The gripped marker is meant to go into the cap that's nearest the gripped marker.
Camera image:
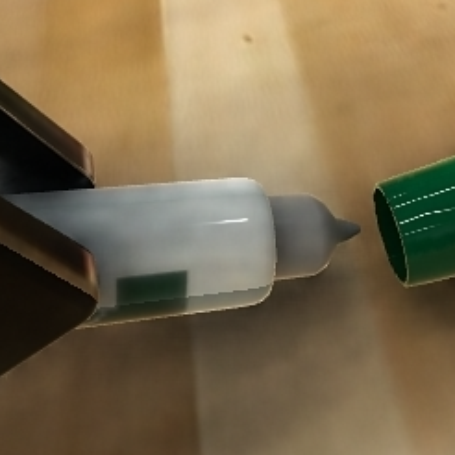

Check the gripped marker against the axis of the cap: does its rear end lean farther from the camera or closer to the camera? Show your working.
If it were straight, the gripped marker would be seen about 81° from end-on
It's seen about 69° from end-on
Its rear end leans 81 - 69 = 12° closer to the camera, so its leading end points farther from the camera
Answer: Closer

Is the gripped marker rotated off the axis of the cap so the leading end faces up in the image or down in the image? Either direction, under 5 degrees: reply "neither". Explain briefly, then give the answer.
Leading end at (359, 228)
30 mm back along its center line: (154, 249)
If it were straight, that would be at (159, 286)
The difference has a component of 35.0 px up in the image
At about 7.37 px/mm, that's 35.0 / 7.37 = 4.7 mm
Its rear end leans asin(4.7 / 30) = 9° that way, so its leading end points down in the image
Answer: Down

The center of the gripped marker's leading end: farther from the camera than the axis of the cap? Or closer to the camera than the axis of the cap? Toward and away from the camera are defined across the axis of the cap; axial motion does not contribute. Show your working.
Leading end at (359, 228), cap at (389, 234)
Gap along the axis ≈ 3.3 mm
Pushed straight in, it lands at (380, 222)
Its miss has a component of 5.6 px farther from the camera
Scale that way ≈ 1.29 px/mm
Offset = 5.6 / 1.29 = 4.3 mm
Answer: Farther
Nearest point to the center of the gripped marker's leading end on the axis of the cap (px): (367, 241)
